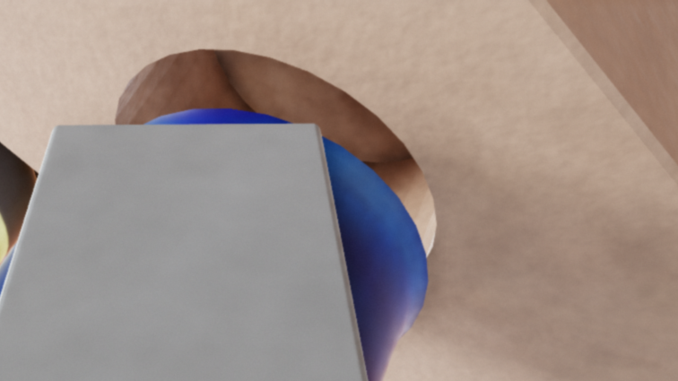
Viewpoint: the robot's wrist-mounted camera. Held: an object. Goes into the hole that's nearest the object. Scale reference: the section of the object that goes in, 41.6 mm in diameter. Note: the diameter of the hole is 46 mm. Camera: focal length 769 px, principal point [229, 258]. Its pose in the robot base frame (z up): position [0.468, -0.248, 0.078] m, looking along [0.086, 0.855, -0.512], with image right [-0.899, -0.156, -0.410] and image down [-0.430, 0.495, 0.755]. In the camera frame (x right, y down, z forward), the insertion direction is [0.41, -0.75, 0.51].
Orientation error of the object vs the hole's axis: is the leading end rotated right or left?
Left
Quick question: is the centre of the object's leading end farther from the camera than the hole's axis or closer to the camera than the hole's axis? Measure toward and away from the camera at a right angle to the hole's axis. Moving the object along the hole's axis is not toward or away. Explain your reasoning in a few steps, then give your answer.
Leading end at [251, 257], hole at [266, 191]
Gap along the axis ≈ 13.5 mm
Pushed straight in, it lands at [292, 178]
Its miss has a component of 23.4 px closer to the camera
Scale that way ≈ 4.6 px/mm
Offset = 23.4 / 4.6 = 5.1 mm
Answer: Closer
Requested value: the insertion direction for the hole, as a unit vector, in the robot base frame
[0.00, 0.00, -1.00]
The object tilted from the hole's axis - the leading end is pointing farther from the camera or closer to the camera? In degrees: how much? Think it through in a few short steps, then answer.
If it were straight, the object would be seen about 58° from end-on
It's seen about 48° from end-on
Its tail end leans 58 - 48 = 10° closer to the camera, so its leading end points farther from the camera
Answer: 10 degrees farther
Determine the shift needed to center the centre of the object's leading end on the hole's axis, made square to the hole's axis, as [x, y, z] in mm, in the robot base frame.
[2.8, 4.9, 0.0]
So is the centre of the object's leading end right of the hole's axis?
Yes
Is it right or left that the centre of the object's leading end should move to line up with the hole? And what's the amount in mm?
2.3 mm left
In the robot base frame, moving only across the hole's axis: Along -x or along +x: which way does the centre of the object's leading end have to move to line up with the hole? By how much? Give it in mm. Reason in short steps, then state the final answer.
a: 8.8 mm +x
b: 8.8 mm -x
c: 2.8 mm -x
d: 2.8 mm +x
Move right ≈ -2.3 mm, along [-1.00, 0.09, 0.00]
Move farther from the camera ≈ 5.1 mm, along [0.09, 1.00, 0.00]
x: -2.3 × -1.0 + 5.1 × 0.09 = 2.8 mm
Answer: d
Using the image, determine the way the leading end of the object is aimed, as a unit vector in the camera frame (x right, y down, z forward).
[0.32, -0.67, 0.67]
